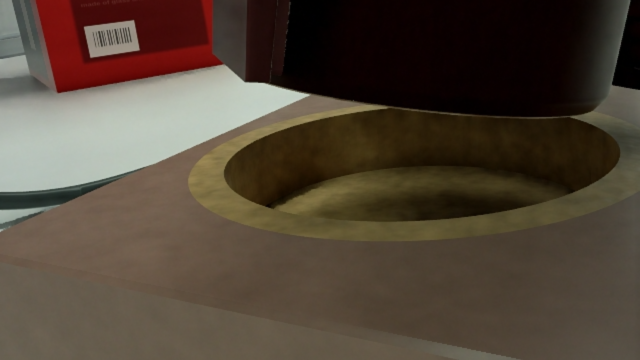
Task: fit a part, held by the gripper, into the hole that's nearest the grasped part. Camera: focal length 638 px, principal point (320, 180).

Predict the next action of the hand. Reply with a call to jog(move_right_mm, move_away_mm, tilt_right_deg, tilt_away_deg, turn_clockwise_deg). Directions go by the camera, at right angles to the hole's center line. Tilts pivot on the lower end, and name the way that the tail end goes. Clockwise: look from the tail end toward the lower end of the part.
jog(-0.2, 0.3, -11, -4, 0)
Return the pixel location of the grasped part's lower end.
(409, 82)
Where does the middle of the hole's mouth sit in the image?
(412, 147)
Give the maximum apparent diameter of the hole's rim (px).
394
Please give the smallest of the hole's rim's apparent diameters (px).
114
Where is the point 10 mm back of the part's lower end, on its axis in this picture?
(415, 36)
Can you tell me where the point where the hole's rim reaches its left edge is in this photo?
(230, 158)
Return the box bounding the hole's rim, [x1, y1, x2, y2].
[225, 104, 618, 221]
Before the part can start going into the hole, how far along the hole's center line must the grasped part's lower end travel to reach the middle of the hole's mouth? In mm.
14.9 mm
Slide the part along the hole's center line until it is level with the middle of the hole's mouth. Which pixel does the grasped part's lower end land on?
(413, 148)
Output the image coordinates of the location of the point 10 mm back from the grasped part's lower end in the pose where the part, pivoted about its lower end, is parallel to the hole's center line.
(407, 36)
